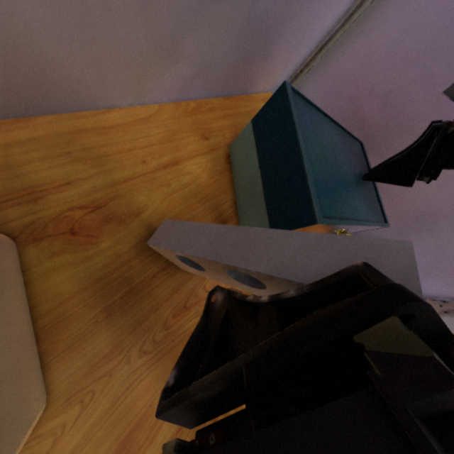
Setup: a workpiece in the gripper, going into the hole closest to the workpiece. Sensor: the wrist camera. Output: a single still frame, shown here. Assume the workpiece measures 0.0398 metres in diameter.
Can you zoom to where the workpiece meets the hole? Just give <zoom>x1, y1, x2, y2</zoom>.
<zoom>190, 220, 290, 320</zoom>
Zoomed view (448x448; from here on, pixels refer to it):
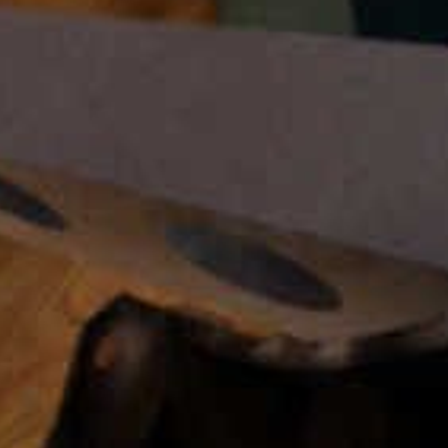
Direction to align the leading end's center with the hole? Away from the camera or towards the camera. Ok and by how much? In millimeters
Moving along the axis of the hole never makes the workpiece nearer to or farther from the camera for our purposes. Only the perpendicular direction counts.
Hard to tell from this view: somewhere between 3 mm towards and 9 mm away. I'd look again from closer, or from another side.
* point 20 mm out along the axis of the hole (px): x=213, y=364
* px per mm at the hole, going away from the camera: 1.1
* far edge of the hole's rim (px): x=240, y=288
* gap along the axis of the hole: 12 mm
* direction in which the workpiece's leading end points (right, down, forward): [0.52, -0.77, 0.37]
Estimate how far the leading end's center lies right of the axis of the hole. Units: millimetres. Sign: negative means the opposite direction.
-1
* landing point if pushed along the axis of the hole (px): x=246, y=263
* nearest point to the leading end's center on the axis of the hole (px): x=228, y=323
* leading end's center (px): x=227, y=318
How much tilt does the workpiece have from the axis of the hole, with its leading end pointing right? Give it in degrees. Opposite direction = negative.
8.4
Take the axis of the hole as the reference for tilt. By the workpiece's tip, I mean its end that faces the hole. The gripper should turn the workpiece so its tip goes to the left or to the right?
So the tip goes to the left.
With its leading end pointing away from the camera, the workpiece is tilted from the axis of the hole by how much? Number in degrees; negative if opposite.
-4.2
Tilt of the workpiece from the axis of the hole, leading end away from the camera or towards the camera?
towards
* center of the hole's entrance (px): x=247, y=268
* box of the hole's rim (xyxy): [159, 222, 343, 312]
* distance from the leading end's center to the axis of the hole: 4 mm
